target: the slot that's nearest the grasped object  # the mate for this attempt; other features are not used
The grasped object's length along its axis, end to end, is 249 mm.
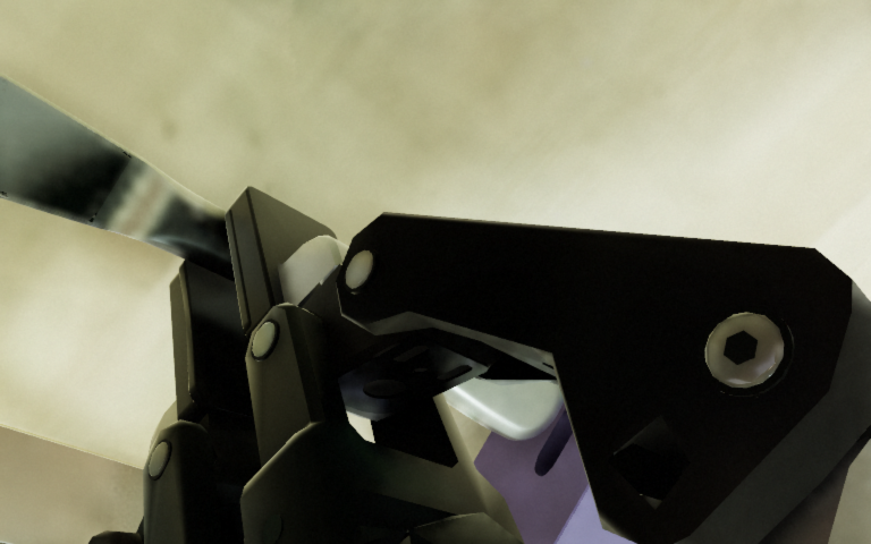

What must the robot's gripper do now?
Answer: Tilt the grasped object's back end 2° farther from the camera, pivoting on its leading end. Shift the grasped object 6 mm down in the image and 4 mm farther from the camera. Then push it straight in.
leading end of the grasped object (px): [555, 410]
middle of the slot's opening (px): [559, 436]
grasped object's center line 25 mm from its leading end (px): [497, 381]
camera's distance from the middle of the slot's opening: 21.1 cm
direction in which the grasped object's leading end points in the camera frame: [0.70, 0.41, 0.58]
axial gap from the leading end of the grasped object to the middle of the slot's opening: 10 mm
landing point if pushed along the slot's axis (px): [578, 422]
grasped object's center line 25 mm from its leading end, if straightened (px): [495, 379]
